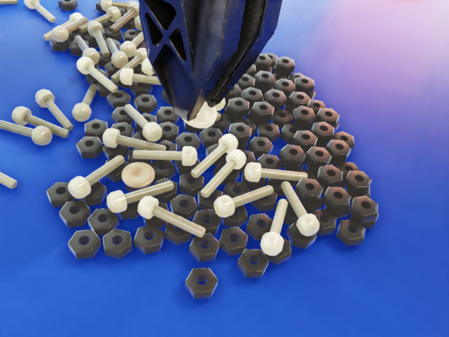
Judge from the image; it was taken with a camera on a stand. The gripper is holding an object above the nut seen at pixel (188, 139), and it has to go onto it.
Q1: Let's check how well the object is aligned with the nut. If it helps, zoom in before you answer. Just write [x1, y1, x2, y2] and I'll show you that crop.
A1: [150, 80, 270, 200]
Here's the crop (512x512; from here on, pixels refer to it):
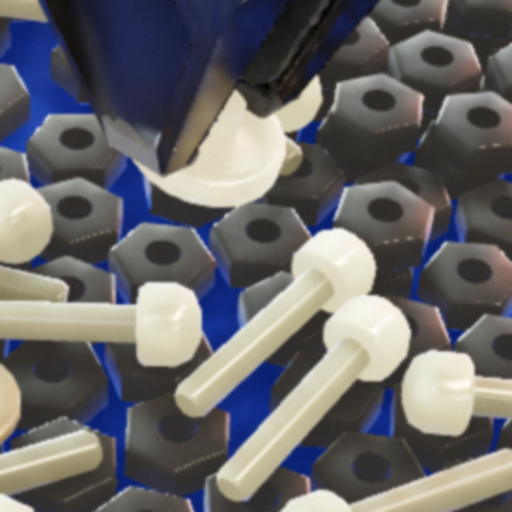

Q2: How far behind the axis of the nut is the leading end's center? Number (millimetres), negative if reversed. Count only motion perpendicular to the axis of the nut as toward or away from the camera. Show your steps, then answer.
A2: Leading end at [203, 146], nut at [162, 252]
Gap along the axis ≈ 15.1 mm
Pushed straight on, it lands at [192, 295]
Its miss has a component of 41.1 px toward the viewer
Scale that way ≈ 8.71 px/mm
Offset = 41.1 / 8.71 = 4.7 mm
=> -4.7

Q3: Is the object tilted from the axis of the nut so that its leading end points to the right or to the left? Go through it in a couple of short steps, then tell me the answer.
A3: Leading end at [203, 146]
10 mm back along its center line: [239, 48]
If it were straight, that would be at [211, 34]
The difference has a component of 28.1 px to the right
At about 14.57 px/mm, that's 28.1 / 14.57 = 1.9 mm
Its rear end leans asin(1.9 / 10) = 11° that way, so its leading end points to the left
=> Left

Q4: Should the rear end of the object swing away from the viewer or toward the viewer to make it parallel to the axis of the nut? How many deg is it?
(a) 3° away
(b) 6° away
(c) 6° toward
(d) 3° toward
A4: b

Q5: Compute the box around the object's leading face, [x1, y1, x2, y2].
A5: [126, 89, 279, 206]

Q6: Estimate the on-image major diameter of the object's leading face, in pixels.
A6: 159 px

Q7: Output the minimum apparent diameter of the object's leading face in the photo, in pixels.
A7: 110 px

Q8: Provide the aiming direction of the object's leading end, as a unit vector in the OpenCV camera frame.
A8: [-0.29, 0.59, 0.76]

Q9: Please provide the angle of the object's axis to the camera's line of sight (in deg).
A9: 46°

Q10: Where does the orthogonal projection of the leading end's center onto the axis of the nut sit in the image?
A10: [171, 103]
